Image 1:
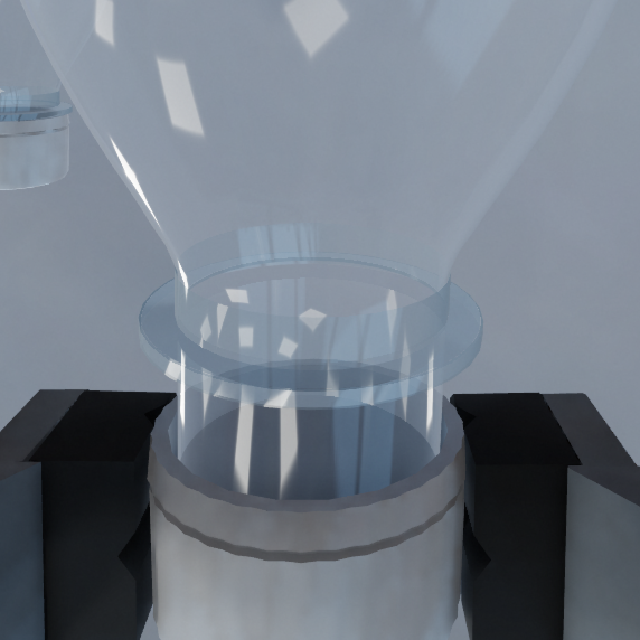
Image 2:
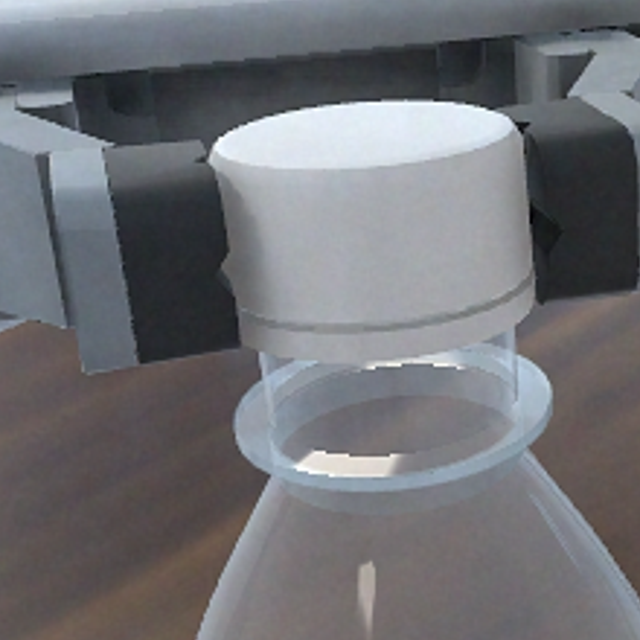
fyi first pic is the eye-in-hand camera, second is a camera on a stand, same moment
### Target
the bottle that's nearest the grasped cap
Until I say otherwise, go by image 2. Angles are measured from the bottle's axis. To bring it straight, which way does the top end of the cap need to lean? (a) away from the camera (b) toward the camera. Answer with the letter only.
b
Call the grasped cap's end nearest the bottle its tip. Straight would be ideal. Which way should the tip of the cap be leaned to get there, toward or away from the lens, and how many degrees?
Away from the lens, 4°
